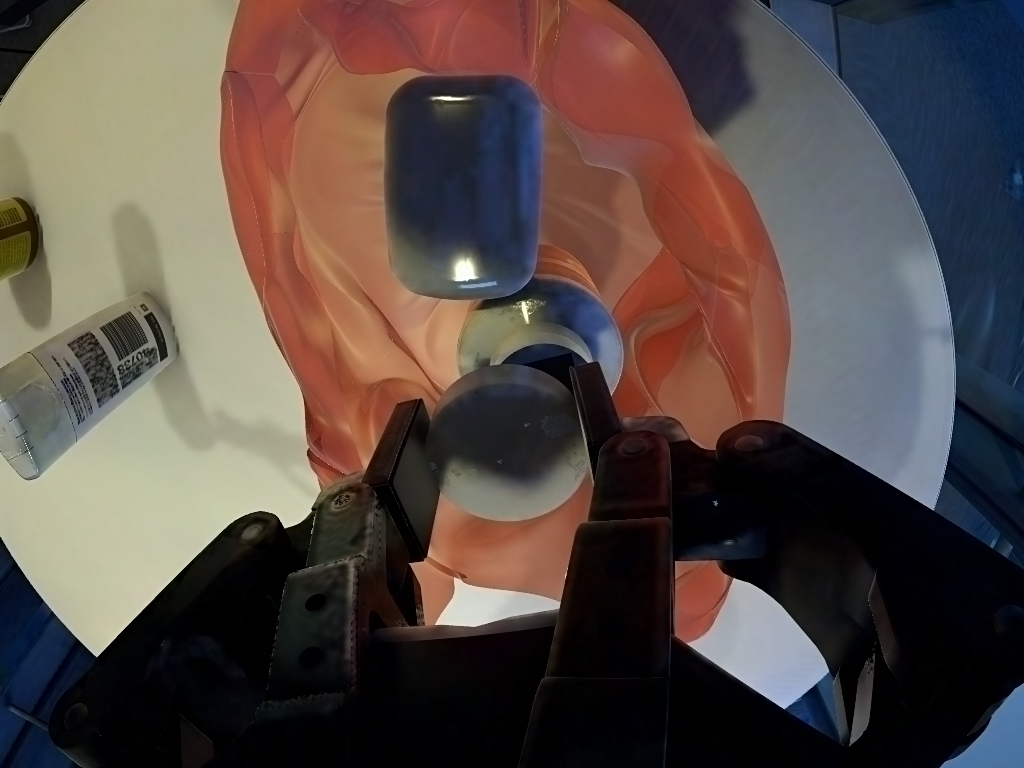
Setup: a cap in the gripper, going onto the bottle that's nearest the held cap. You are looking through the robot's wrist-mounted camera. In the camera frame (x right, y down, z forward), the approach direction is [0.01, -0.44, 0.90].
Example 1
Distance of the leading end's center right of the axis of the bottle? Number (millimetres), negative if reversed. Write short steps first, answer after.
Leading end at [507, 435], bottle at [543, 393]
Gap along the axis ≈ 20.7 mm
Pushed straight on, it lands at [508, 397]
Its miss has a component of 35.4 px left
Scale that way ≈ 3.45 px/mm
Offset = 35.4 / 3.45 = 10.3 mm
Answer: -10.3

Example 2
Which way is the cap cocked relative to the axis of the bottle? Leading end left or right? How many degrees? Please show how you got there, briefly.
Leading end at [507, 435]
10 mm back along its center line: [507, 457]
If it were straight, that would be at [507, 457]
The difference has a component of 0.1 px right
At about 4.21 px/mm, that's 0.1 / 4.21 = 0.0 mm
Its back end leans asin(0.0 / 10) = 0° that way
Answer: 0 deg

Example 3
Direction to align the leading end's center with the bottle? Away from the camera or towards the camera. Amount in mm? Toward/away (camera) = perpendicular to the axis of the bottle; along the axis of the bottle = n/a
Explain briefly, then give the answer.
Leading end at [507, 435], bottle at [543, 393]
Gap along the axis ≈ 20.7 mm
Pushed straight on, it lands at [508, 397]
Its miss has a component of 2.7 px away from the camera
Scale that way ≈ 3.07 px/mm
Offset = 2.7 / 3.07 = 0.9 mm
Answer: 0.9 mm towards

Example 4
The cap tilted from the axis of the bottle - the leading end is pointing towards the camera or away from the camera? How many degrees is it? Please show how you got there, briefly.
If it were straight, the cap would be seen about 32° from end-on
It's seen about 31° from end-on
Its back end leans 32 - 31 = 1° towards the camera, so its leading end points away from the camera
Answer: 1 deg away

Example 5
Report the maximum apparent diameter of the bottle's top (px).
108

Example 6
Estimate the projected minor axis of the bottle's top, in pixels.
95

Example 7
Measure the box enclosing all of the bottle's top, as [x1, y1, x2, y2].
[490, 343, 597, 438]

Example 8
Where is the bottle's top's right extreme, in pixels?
[597, 391]

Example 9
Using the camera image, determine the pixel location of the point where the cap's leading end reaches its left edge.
[431, 437]

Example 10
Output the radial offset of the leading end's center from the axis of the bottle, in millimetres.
10.3
